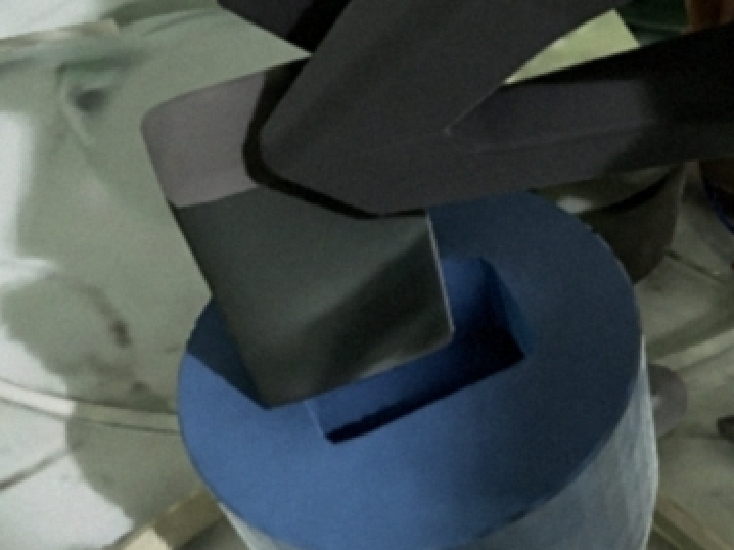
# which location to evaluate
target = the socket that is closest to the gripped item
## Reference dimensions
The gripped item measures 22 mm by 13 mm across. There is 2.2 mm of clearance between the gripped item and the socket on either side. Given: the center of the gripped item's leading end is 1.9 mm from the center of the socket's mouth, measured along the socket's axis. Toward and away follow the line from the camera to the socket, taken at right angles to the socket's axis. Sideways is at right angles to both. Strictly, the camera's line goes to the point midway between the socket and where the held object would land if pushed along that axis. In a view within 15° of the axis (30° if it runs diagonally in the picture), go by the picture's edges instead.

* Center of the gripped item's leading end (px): (349, 339)
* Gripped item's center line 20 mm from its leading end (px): (311, 229)
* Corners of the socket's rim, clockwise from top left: (275, 341), (483, 249), (546, 349), (327, 452)
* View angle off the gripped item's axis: 35.4°
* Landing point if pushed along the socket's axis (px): (353, 349)
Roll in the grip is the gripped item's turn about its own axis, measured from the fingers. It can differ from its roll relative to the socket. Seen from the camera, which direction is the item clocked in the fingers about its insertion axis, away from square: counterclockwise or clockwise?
counterclockwise
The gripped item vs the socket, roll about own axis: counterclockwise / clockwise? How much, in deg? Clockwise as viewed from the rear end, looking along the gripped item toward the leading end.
3.4° clockwise
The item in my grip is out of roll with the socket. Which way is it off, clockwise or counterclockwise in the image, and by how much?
Clockwise, by 3.4°.
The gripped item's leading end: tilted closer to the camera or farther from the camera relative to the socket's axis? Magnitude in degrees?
4.5° farther
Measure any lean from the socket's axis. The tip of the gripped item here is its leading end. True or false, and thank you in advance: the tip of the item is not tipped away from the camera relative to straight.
False
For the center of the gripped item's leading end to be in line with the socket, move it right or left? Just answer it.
Right
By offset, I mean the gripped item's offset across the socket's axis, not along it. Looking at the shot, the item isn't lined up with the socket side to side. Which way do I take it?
Right
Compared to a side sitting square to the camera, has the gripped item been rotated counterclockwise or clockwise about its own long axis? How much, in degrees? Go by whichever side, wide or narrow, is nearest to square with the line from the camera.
2.9° counterclockwise
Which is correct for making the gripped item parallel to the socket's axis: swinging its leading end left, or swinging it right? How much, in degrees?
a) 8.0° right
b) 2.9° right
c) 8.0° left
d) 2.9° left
b
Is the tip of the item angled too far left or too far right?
Too far left
